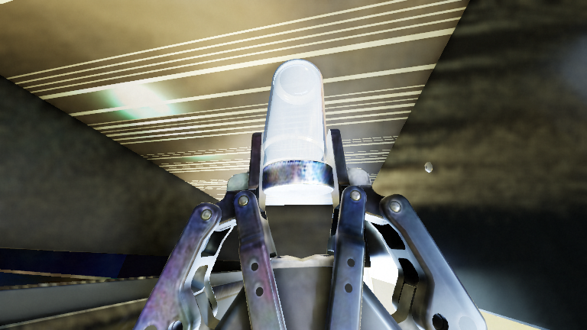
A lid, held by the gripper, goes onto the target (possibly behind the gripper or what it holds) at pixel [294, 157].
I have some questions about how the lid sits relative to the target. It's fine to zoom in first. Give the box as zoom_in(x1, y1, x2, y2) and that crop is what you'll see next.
zoom_in(240, 110, 370, 240)
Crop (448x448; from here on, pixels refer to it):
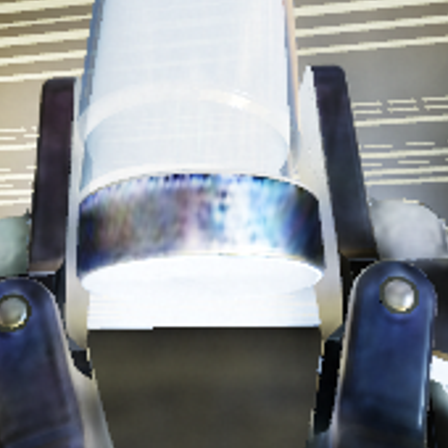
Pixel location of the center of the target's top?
[186, 162]
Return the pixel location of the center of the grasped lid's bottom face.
[197, 210]
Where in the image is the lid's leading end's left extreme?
[78, 213]
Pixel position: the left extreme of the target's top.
[75, 158]
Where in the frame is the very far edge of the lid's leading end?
[194, 240]
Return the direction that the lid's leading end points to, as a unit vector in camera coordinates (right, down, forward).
[-0.03, -0.94, 0.33]
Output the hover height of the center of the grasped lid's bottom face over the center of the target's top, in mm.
8.7 mm
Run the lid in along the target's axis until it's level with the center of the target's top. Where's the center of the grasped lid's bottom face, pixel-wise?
[199, 170]
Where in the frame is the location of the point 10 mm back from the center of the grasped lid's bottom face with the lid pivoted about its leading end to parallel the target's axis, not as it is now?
[196, 260]
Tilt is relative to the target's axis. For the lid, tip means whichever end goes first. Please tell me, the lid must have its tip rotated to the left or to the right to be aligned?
To the right.
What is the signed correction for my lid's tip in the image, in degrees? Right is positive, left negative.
4°
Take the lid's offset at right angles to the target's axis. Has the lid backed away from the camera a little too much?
Yes
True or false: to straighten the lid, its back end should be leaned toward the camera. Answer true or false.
true
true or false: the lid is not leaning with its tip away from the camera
true
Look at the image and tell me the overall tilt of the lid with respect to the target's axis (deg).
11 degrees
